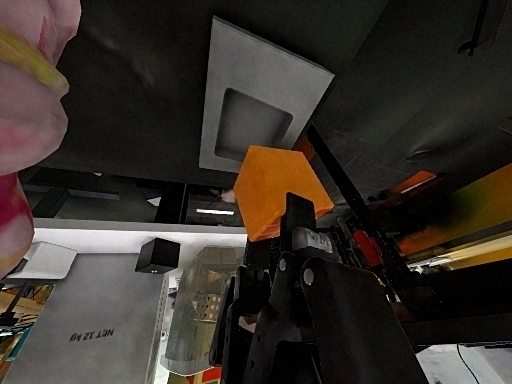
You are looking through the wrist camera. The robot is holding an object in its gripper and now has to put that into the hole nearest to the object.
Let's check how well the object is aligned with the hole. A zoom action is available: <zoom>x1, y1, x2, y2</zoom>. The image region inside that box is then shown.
<zoom>130, 60, 360, 290</zoom>
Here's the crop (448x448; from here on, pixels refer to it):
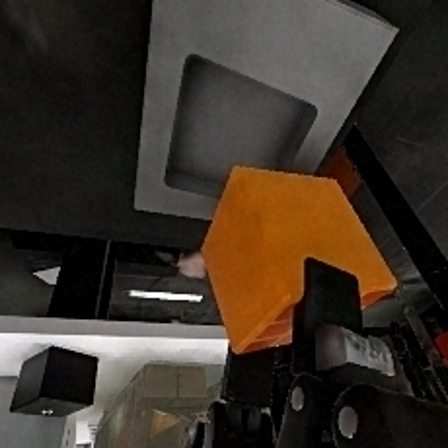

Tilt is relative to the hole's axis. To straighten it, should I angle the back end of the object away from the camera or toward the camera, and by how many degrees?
Toward the camera, 11 degrees

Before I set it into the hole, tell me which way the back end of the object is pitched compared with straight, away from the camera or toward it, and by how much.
Away from the camera by 11°

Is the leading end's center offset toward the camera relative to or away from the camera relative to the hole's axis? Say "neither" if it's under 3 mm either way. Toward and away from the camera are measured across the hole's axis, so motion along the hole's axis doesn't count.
Away

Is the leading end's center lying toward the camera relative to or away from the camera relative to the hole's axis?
Away

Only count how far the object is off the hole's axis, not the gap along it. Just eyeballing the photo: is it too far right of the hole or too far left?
It's too far right.

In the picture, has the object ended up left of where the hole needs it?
No

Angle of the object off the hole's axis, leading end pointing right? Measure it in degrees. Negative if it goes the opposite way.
-7

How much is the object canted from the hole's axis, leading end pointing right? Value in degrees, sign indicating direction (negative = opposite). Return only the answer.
-7

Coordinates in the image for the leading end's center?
[264, 214]

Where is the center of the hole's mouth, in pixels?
[236, 149]

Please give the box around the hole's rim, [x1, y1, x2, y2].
[161, 52, 325, 209]

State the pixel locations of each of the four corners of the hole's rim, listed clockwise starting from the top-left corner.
[185, 52], [325, 98], [268, 209], [161, 192]

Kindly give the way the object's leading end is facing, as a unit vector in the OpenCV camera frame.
[-0.30, -0.83, 0.46]

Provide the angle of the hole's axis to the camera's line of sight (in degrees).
33°

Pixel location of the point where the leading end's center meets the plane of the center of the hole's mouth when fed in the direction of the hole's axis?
[259, 194]
